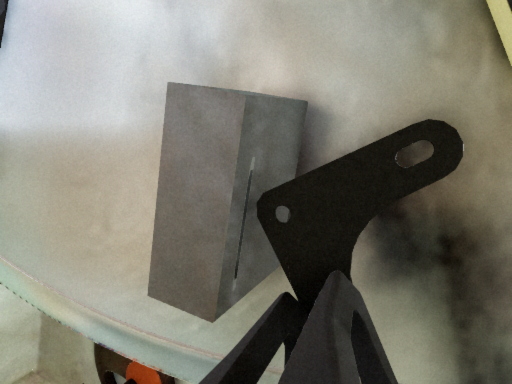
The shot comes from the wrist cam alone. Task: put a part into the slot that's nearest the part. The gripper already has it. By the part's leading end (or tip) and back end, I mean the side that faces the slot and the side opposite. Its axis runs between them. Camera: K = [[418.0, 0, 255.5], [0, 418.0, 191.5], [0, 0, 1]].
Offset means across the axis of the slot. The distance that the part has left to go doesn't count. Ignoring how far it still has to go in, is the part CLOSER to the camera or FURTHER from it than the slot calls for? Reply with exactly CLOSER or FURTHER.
CLOSER

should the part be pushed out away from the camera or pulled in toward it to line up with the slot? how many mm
pushed out away from the camera, 6 mm

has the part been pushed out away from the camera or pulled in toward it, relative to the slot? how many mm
pulled in toward the camera, 6 mm

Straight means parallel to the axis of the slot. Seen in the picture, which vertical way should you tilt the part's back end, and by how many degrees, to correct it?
Up, 7.5°

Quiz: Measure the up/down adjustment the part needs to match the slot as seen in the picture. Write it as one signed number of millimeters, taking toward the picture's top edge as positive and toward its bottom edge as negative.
-10 mm

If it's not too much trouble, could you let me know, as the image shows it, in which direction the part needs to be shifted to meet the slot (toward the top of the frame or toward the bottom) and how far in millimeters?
Toward the bottom of the frame, 10 mm

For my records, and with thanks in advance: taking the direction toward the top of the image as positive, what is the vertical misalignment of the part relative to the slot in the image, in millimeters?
+10 mm
